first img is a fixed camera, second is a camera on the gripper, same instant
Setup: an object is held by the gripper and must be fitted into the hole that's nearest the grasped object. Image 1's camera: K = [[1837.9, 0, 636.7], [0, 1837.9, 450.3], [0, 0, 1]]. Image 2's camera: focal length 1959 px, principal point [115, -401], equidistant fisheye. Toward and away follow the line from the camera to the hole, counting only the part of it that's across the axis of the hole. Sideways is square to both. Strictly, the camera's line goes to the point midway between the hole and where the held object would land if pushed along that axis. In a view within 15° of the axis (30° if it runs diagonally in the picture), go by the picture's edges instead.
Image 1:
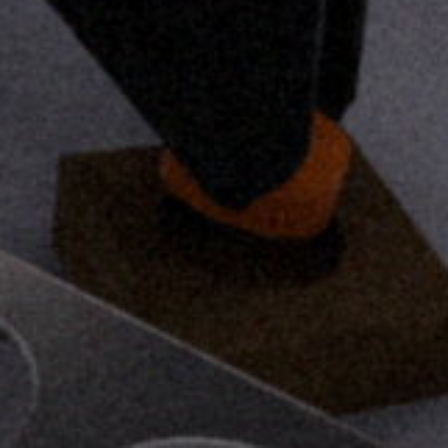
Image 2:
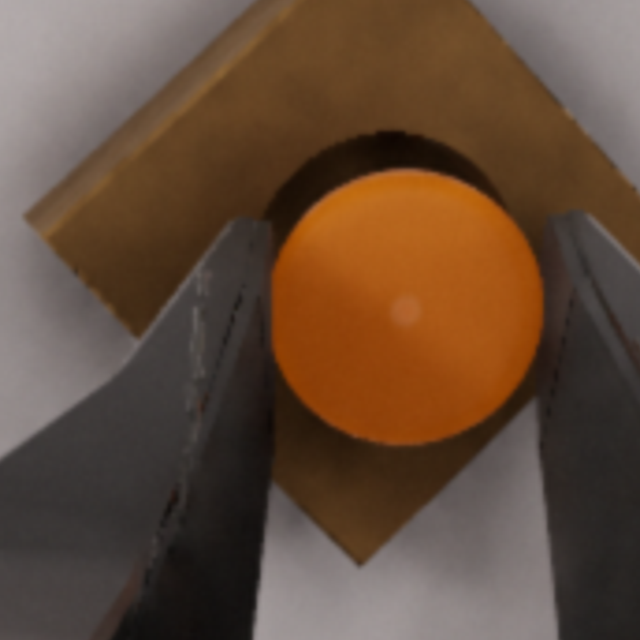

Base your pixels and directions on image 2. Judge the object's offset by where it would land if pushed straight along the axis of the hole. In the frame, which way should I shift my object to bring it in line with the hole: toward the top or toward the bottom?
top
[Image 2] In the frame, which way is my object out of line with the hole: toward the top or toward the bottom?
bottom
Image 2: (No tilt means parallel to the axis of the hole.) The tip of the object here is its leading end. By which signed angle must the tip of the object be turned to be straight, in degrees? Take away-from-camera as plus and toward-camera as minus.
-16.5°
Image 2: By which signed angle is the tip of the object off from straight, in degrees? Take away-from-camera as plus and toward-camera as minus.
+16.5°
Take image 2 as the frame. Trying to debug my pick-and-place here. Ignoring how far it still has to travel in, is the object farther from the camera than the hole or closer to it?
Farther
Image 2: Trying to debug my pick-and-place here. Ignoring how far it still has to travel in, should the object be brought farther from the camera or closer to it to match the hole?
Closer
